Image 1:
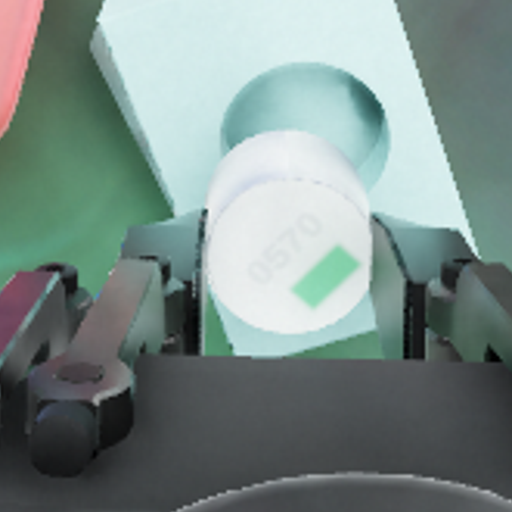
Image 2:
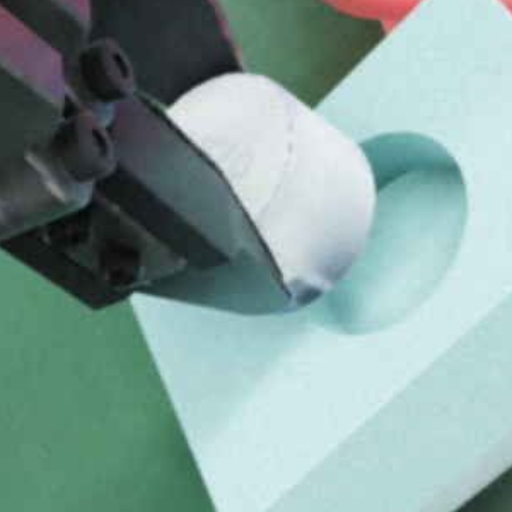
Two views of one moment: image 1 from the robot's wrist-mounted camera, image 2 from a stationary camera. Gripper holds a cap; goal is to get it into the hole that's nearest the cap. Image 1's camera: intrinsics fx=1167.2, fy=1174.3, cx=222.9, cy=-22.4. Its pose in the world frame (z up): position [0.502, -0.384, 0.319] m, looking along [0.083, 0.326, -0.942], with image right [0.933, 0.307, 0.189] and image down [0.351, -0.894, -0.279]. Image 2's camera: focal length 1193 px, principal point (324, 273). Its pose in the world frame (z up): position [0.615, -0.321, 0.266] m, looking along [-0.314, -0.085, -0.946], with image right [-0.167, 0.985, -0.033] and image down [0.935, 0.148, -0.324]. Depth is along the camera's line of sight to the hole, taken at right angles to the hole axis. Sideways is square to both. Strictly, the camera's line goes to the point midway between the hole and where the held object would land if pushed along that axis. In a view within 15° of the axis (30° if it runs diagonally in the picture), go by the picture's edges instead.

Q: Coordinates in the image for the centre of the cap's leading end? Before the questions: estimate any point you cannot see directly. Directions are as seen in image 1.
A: (285, 205)
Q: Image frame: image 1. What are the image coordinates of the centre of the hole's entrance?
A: (304, 142)
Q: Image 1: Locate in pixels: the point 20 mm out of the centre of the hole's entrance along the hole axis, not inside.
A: (308, 188)
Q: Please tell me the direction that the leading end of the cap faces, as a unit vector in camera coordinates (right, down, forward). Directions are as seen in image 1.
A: [0.02, -0.25, 0.97]
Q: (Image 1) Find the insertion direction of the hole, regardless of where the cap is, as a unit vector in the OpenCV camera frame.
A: [0.03, -0.30, 0.96]
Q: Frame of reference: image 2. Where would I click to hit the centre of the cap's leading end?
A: (290, 222)
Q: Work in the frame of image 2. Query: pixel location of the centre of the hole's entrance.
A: (372, 231)
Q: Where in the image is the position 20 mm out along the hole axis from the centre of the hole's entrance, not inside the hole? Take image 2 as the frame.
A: (293, 179)
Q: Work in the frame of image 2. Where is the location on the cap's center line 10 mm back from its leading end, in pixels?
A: (253, 196)
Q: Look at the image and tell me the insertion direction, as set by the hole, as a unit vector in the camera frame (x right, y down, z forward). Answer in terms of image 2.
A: [0.60, 0.35, 0.72]
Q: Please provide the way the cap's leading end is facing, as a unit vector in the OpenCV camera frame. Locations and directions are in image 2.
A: [0.56, 0.36, 0.75]
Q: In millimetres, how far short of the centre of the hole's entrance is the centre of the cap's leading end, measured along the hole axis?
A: 7 mm
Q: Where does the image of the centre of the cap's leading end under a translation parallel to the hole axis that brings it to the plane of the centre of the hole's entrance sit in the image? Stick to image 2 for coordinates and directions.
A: (317, 238)
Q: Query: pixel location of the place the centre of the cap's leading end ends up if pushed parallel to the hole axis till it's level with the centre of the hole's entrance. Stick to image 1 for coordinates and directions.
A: (284, 188)
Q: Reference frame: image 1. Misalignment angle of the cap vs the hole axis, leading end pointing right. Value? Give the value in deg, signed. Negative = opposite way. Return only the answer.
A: -1
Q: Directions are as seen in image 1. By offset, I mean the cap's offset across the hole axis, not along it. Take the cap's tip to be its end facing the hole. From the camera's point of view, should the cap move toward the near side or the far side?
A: Toward the near side.
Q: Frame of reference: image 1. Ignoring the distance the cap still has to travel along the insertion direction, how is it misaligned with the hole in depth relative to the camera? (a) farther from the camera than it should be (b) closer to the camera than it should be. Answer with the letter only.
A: a
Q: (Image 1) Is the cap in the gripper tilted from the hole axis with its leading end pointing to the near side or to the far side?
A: far side
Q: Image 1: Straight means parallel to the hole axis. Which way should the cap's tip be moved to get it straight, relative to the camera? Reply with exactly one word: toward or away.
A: toward
